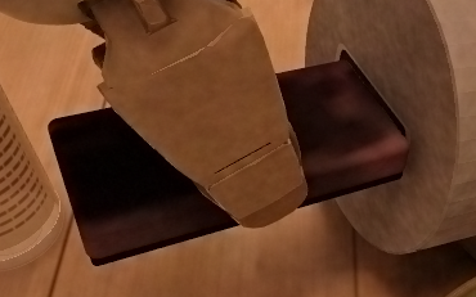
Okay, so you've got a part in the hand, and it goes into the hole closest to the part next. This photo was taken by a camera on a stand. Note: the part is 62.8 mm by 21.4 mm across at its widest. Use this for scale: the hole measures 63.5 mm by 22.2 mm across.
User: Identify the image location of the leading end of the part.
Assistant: (376, 116)
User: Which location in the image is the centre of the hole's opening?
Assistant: (367, 106)
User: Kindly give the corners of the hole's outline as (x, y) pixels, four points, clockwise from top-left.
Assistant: (342, 46), (407, 131), (395, 170), (334, 84)
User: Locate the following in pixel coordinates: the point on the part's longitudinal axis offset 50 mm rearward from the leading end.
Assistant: (269, 142)
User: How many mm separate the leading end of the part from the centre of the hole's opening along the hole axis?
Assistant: 1.7 mm
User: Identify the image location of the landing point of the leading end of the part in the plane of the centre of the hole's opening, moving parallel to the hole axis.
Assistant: (379, 115)
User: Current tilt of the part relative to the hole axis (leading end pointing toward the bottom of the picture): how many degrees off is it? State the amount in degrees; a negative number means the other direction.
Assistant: -5
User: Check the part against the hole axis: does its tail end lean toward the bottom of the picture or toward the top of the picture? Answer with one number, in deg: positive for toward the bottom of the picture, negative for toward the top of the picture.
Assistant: 5
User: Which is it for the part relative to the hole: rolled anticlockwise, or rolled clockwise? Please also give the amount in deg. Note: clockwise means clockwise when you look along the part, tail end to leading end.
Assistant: clockwise, 1°
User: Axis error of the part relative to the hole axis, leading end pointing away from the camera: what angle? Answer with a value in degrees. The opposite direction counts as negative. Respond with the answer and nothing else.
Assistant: -4
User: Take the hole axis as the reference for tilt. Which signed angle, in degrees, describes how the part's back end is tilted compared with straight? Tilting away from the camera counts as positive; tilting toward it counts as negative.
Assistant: +4°
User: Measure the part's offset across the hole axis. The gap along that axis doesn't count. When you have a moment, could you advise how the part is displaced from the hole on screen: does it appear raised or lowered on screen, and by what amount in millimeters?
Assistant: Lowered, 4.9 mm
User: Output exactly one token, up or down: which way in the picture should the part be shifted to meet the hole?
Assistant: up
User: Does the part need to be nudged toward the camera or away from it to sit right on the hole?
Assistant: Away from it
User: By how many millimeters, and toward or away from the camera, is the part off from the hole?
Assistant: 9.3 mm toward the camera.
